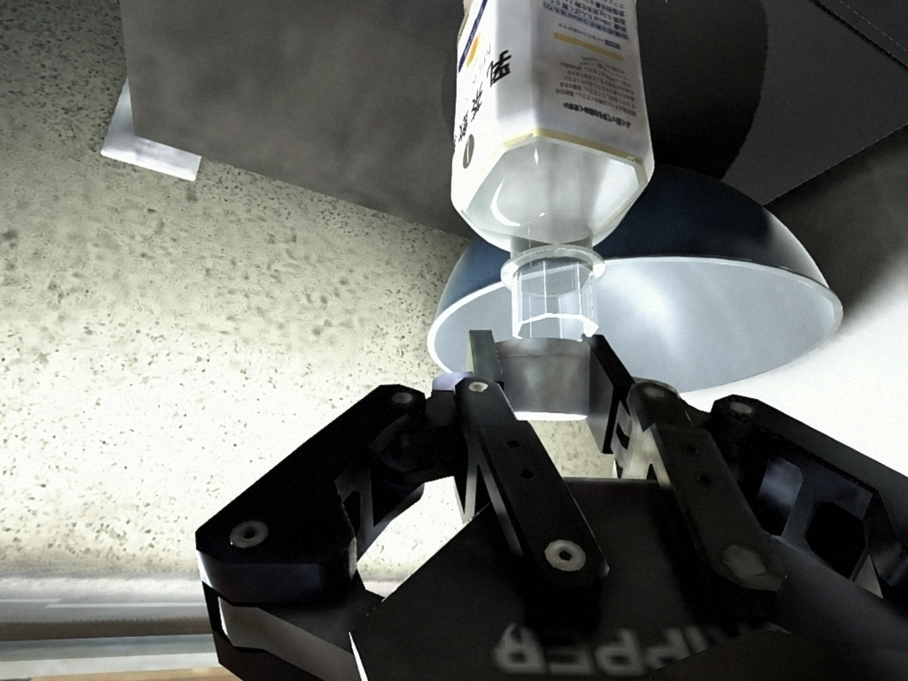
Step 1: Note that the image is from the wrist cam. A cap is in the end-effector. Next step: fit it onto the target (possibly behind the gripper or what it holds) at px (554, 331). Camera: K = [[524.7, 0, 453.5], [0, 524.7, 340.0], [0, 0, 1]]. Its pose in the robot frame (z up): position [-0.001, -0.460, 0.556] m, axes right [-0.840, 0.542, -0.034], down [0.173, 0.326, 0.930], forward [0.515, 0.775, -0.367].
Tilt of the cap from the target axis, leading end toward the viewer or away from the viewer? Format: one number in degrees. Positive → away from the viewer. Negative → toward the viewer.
-9.9

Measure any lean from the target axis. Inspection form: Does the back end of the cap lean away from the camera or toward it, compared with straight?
The back end leans 9.9° away from the camera.

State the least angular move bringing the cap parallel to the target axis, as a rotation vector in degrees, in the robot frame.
[8, -5, 0]

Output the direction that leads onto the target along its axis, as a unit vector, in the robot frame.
[0.00, 0.00, -1.00]

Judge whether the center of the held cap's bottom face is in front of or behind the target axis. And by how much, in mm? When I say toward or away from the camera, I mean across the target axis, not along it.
Behind, 2.7 mm

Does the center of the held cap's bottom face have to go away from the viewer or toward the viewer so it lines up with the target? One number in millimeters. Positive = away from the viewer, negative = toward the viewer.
-2.7

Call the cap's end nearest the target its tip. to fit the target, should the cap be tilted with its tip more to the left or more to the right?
left

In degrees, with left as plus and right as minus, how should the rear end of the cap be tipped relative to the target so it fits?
-1.5°
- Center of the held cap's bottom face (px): (538, 347)
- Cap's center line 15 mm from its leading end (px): (538, 395)
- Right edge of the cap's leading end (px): (590, 347)
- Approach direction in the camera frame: [0.03, -0.93, 0.37]
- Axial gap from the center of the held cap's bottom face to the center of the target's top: 4.0 mm
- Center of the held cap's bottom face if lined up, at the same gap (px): (554, 343)
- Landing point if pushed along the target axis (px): (538, 335)
